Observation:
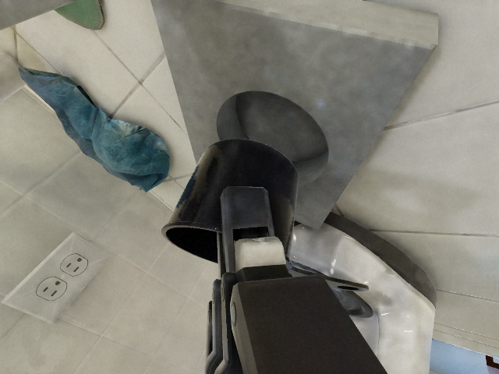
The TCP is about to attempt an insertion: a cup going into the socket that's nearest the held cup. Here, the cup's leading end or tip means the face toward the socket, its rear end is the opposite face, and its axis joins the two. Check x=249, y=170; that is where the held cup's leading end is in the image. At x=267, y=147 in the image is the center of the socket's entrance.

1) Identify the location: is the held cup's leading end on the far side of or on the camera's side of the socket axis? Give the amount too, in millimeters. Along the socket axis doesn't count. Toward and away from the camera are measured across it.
21.9 mm to the far side
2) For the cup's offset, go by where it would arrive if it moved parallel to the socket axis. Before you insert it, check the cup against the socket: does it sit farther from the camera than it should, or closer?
Farther
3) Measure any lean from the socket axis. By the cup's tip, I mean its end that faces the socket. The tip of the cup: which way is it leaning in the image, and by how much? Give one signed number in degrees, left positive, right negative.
13°
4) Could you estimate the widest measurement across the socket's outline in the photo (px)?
121
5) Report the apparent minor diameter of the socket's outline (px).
84
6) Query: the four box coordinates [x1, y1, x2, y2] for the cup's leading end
[204, 136, 297, 195]
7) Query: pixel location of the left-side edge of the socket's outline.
x=217, y=115
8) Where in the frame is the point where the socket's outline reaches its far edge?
x=250, y=174
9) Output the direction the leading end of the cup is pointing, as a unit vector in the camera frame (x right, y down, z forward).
[0.24, -0.83, 0.50]
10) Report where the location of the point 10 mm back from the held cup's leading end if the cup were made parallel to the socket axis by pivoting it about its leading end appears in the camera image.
x=243, y=180
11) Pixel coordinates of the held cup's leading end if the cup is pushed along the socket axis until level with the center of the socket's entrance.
x=255, y=162
